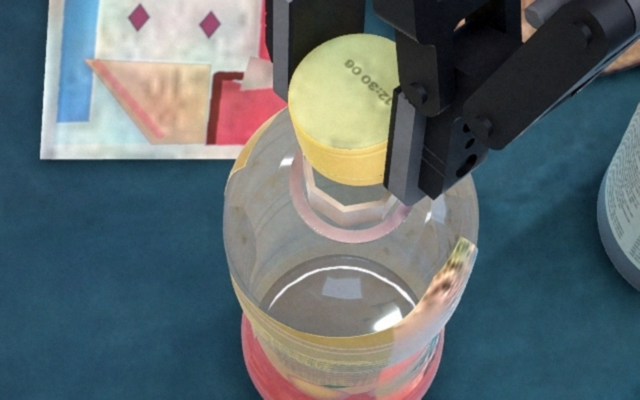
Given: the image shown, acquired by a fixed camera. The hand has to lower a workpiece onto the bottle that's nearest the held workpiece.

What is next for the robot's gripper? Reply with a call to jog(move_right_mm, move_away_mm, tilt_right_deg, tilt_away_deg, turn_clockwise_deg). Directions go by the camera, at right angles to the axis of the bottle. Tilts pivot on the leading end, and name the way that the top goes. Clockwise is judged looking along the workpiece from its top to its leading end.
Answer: jog(-1.6, -1.1, 10, -10, 0)
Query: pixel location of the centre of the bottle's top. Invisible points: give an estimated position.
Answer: [355, 162]
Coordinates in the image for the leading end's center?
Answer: [364, 127]
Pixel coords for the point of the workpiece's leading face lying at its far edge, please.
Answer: [370, 69]
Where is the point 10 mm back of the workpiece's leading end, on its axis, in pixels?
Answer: [358, 105]
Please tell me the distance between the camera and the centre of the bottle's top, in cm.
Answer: 50.0 cm
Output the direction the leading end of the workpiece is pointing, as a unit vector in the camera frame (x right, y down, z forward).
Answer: [0.15, 0.45, 0.88]
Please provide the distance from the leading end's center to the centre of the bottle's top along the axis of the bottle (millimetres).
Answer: 24.2
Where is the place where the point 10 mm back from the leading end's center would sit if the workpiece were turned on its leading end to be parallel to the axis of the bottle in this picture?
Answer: [365, 113]
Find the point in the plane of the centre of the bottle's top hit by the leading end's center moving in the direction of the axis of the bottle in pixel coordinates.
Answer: [362, 158]
